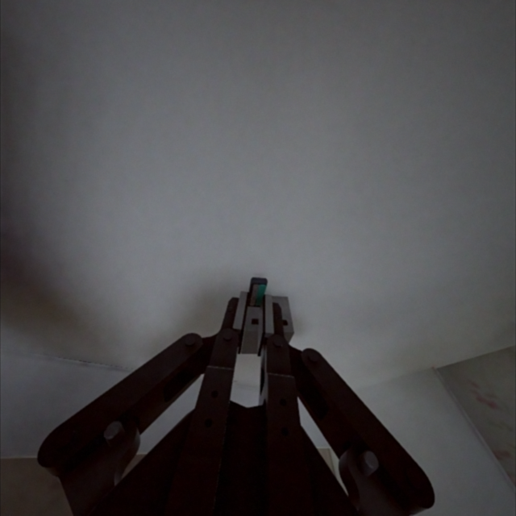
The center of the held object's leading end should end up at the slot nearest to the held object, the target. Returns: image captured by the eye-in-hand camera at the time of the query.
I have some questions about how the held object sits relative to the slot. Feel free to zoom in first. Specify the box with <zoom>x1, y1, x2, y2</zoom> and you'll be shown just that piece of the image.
<zoom>210, 240, 310, 340</zoom>
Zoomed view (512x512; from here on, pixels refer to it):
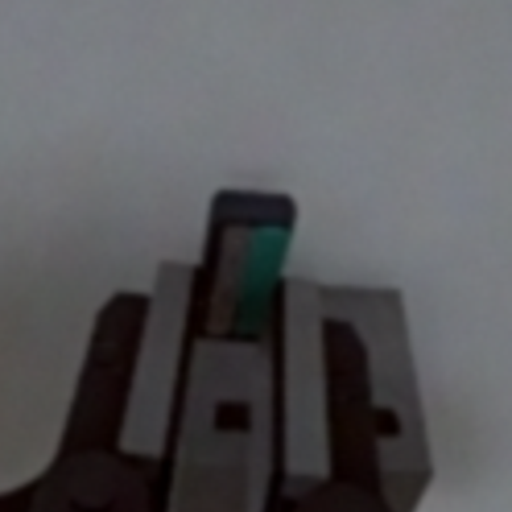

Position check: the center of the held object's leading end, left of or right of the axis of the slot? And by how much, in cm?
0.61 cm left

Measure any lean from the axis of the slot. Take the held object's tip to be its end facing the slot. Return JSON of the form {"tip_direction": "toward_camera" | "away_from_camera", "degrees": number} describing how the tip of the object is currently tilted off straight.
{"tip_direction": "away_from_camera", "degrees": 11}

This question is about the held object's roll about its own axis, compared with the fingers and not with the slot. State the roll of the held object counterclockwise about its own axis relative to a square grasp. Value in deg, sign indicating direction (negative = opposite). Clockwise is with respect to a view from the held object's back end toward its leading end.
4

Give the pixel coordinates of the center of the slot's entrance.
(244,416)

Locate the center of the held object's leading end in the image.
(226,327)

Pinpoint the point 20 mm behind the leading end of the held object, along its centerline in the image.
(239,270)

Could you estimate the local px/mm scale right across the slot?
5.7

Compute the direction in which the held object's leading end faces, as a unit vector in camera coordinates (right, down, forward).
[-0.11, 0.60, 0.79]

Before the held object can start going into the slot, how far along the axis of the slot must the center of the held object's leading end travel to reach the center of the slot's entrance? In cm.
2.57 cm

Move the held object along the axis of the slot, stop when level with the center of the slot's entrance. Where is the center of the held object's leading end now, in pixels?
(210,412)

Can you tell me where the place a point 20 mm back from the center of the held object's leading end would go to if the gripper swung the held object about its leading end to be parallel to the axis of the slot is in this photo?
(241,247)
